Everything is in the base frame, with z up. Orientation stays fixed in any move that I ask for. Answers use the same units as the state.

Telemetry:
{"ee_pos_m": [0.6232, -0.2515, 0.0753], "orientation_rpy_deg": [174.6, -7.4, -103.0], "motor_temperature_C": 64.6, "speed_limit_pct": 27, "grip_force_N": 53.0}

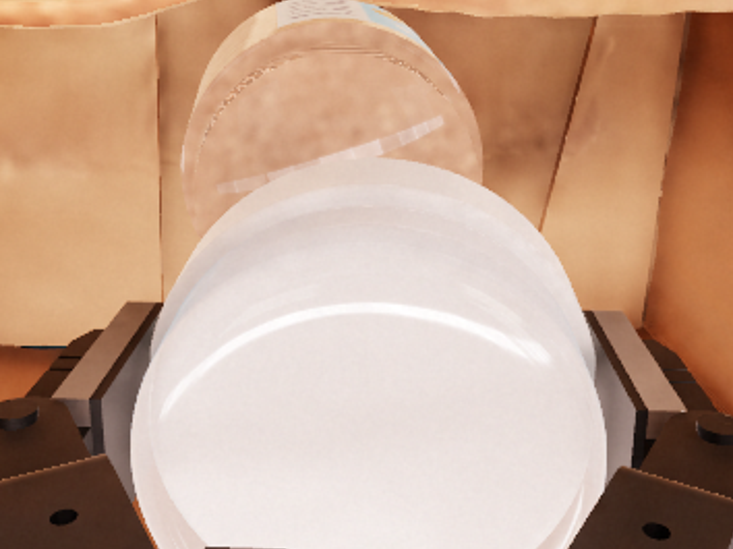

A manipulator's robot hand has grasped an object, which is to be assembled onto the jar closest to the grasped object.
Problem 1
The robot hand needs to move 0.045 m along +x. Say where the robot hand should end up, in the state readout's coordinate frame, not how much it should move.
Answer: [0.6682, -0.2515, 0.0753]
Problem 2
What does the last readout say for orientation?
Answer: [174.6, -7.4, -103.0]
